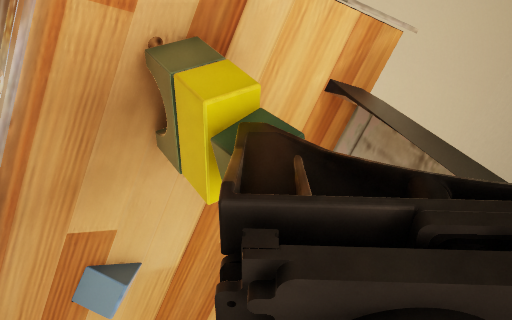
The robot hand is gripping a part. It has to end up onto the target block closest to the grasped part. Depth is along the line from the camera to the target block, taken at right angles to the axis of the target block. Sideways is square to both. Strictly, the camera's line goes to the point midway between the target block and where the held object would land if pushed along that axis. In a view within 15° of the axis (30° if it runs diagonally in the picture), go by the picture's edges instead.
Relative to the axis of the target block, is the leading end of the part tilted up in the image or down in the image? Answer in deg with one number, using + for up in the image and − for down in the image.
-6
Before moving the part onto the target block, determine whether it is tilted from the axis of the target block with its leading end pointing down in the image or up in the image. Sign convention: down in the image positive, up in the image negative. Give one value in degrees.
+6
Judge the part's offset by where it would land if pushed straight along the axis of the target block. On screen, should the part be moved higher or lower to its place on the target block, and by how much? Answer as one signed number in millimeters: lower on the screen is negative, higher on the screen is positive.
-3.4 mm
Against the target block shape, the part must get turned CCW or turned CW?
CW
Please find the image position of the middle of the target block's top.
(233, 149)
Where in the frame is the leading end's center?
(240, 146)
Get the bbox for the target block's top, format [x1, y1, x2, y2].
[203, 84, 262, 206]
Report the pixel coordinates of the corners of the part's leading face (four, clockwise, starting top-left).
(208, 137), (260, 105), (268, 153), (221, 184)
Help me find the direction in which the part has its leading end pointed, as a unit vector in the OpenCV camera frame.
[-0.63, -0.46, 0.63]
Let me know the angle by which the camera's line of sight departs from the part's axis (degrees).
48 degrees
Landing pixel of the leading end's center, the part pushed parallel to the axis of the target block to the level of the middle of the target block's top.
(238, 143)
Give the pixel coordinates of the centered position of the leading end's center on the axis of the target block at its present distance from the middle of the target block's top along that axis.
(236, 151)
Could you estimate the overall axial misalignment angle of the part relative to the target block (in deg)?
6 degrees
